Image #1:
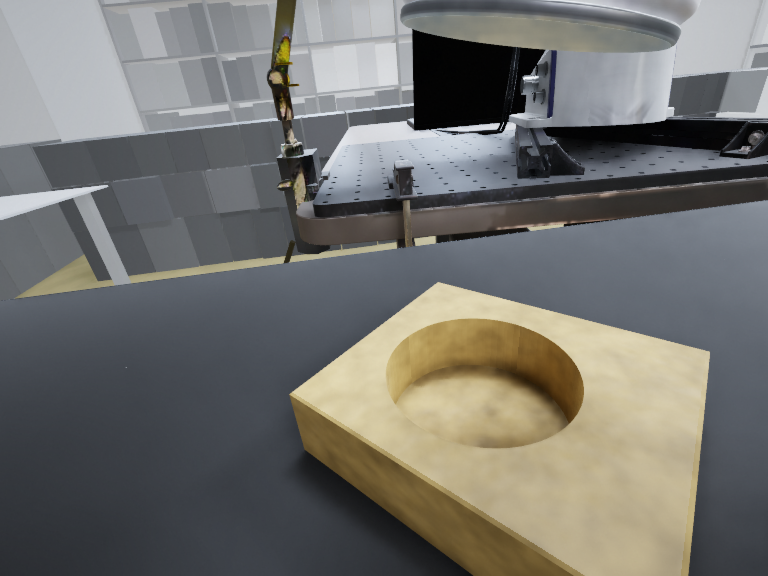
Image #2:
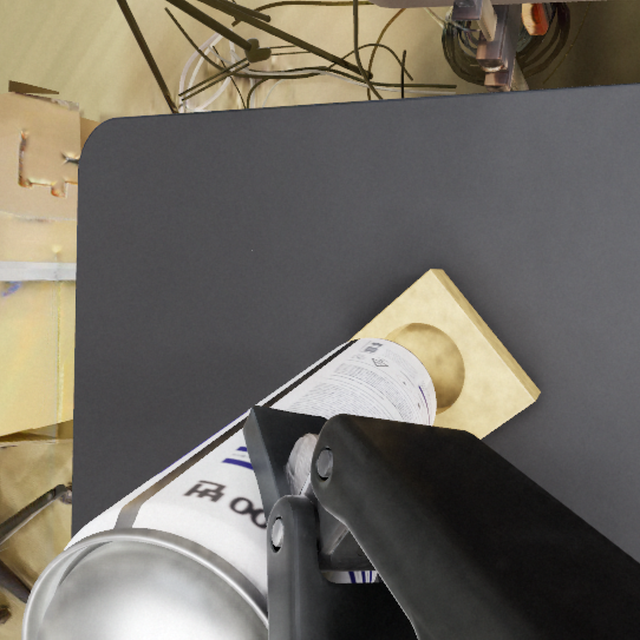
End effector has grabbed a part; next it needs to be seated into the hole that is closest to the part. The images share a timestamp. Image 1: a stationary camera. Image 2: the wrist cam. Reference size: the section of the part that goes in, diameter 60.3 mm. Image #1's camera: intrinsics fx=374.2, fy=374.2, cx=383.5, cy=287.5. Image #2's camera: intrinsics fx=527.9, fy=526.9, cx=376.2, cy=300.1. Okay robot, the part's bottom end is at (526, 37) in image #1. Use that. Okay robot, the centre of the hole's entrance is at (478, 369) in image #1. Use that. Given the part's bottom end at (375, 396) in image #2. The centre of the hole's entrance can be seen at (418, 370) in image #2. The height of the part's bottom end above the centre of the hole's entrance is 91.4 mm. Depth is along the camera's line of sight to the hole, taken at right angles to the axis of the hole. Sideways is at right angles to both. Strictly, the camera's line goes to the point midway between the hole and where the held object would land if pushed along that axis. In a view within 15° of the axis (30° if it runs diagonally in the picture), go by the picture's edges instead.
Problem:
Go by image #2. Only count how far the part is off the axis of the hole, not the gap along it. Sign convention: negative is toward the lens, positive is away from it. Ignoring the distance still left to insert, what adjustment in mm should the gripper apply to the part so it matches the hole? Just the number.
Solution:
10.9

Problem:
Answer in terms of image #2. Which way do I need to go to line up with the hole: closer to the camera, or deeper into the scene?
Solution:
Deeper into the scene.

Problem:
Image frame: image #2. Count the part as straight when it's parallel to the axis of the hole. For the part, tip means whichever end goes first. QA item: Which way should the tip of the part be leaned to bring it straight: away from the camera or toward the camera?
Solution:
The tip should be leaned 7° toward the camera.

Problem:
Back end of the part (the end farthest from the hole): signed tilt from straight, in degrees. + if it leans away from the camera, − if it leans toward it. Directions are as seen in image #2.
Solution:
-7°

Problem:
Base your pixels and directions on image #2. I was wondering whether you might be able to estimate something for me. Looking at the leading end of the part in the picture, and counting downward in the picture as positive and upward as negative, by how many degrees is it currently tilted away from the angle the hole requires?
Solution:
-9°
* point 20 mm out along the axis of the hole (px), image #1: (480, 317)
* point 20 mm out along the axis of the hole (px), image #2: (407, 375)
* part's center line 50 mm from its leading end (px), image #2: (345, 435)
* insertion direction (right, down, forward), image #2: [0.41, -0.05, 0.91]
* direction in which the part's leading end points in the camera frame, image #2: [0.24, -0.13, 0.96]
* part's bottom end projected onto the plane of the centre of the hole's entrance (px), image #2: (433, 365)
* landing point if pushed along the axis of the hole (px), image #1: (503, 356)

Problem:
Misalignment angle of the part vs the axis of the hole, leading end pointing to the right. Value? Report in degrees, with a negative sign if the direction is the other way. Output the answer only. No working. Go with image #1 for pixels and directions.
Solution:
-11

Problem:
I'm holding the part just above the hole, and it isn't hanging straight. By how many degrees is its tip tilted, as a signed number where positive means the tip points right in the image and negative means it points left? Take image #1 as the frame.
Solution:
-11°
